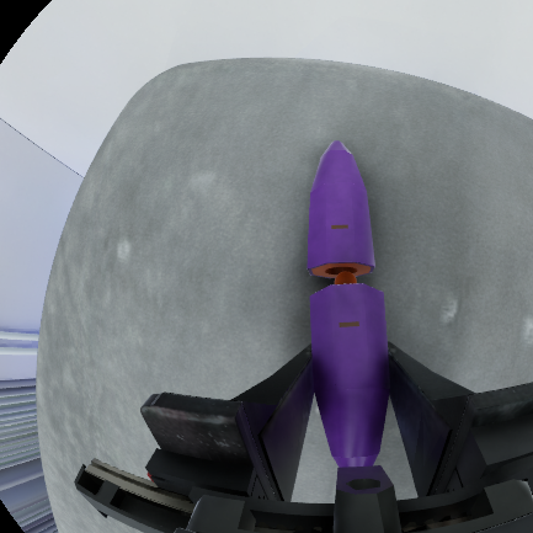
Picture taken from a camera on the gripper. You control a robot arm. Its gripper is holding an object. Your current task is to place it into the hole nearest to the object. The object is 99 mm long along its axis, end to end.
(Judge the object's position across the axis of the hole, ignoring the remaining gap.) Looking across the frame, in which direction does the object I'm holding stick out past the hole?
To the right.

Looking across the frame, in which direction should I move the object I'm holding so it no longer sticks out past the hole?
To the left.

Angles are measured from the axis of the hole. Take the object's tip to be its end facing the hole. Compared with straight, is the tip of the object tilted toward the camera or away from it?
The tip is tilted 17° away from the camera.
